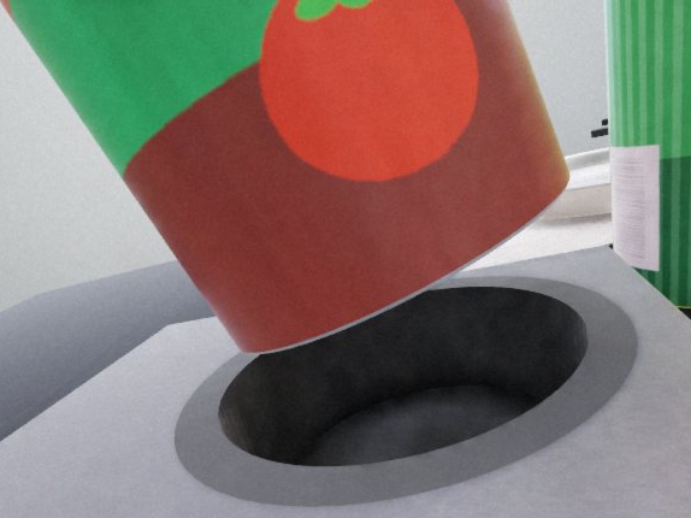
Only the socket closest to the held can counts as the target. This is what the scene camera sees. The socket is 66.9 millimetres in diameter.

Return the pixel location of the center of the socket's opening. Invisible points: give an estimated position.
x=398, y=350

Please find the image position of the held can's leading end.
x=396, y=255

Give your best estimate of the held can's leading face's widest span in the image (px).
373 px

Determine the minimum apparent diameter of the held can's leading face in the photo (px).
69 px

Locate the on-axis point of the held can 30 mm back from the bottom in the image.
x=310, y=88

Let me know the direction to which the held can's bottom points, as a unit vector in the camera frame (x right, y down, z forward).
[0.45, 0.83, 0.34]

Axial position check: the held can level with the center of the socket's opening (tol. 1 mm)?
no

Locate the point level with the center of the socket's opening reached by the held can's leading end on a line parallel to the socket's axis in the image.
x=415, y=338

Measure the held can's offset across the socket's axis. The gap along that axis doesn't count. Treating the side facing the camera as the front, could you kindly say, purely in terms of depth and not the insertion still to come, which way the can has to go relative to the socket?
Toward the front

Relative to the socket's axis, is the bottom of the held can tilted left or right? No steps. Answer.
right

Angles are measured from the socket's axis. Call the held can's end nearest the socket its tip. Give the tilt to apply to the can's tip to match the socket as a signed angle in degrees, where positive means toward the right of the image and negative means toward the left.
-14°

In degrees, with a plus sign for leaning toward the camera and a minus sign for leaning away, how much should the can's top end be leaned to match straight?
+3°

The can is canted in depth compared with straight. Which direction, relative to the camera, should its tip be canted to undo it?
Away from the camera
